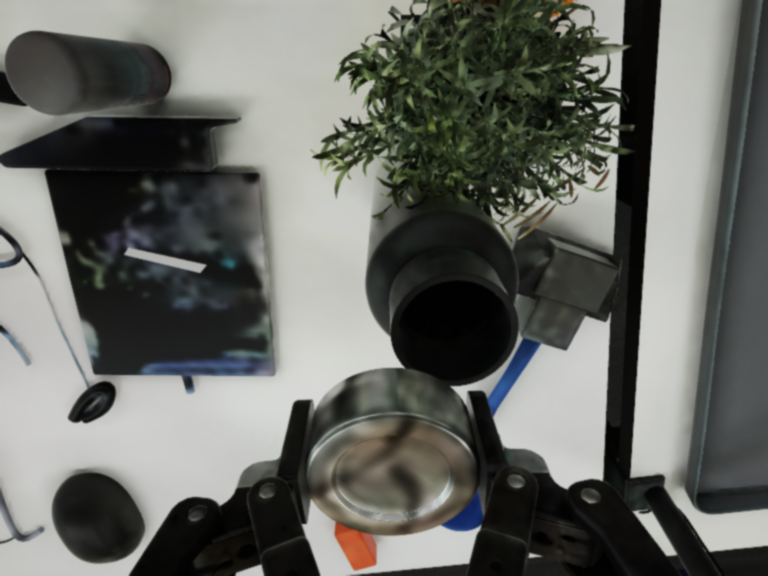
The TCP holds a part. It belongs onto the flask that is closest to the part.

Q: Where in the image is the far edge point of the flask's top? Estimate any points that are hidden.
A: (460,386)
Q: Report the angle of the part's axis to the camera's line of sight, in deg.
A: 45 degrees
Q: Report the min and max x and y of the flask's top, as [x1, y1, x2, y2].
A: [390, 273, 519, 386]
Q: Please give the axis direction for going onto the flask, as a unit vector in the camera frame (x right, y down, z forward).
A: [0.00, -0.39, 0.92]
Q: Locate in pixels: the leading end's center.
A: (391,429)
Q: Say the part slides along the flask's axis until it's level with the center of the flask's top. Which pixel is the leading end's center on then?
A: (390,391)
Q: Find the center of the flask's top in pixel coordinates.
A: (454,332)
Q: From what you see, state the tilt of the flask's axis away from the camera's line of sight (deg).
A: 29 degrees
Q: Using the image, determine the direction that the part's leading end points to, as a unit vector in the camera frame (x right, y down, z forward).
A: [-0.01, -0.48, 0.88]
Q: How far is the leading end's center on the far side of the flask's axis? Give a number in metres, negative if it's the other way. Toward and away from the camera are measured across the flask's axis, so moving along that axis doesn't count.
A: 0.0228
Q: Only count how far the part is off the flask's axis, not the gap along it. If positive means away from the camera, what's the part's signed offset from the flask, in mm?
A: +22.8 mm
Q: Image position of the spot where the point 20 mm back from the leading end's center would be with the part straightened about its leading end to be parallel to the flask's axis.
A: (392,470)
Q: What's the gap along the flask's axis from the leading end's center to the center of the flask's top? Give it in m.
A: 0.0238 m
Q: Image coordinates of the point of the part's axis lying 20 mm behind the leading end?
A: (392,474)
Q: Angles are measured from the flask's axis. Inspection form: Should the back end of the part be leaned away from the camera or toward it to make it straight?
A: The back end should be leaned 6° toward the camera.
